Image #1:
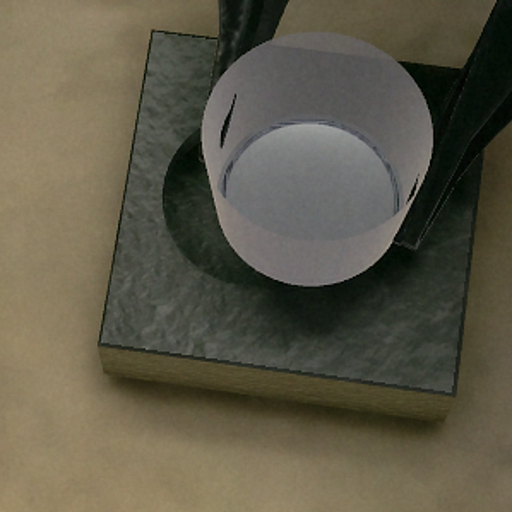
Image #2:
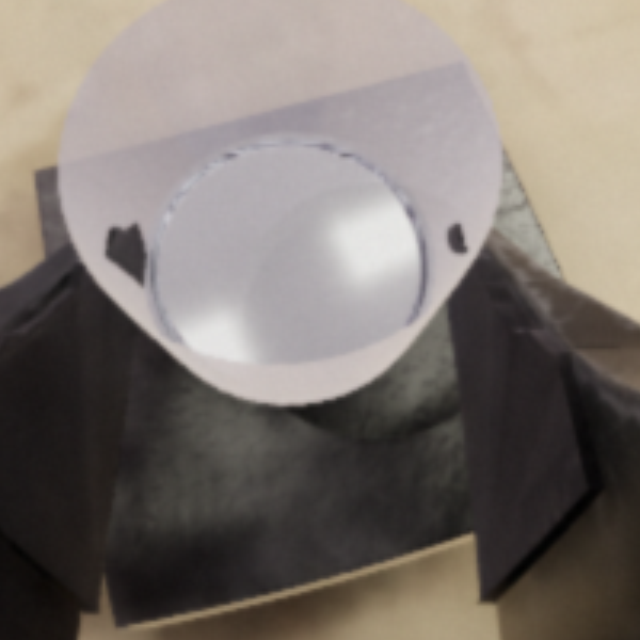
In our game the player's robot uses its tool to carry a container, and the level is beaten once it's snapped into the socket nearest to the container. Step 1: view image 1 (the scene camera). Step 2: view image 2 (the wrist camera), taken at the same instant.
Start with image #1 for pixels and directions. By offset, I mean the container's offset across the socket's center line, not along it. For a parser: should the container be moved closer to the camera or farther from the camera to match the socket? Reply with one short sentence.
It should be moved farther from the camera.
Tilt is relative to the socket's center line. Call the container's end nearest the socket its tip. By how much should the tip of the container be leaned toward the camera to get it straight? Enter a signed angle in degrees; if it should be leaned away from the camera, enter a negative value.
-3.0°
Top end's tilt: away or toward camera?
away
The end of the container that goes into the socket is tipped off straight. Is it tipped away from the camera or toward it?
toward
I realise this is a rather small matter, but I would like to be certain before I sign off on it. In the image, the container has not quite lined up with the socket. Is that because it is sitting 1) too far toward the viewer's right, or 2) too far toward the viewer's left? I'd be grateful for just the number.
1
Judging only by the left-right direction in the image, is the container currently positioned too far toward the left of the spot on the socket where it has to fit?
No
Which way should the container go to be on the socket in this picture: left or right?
left
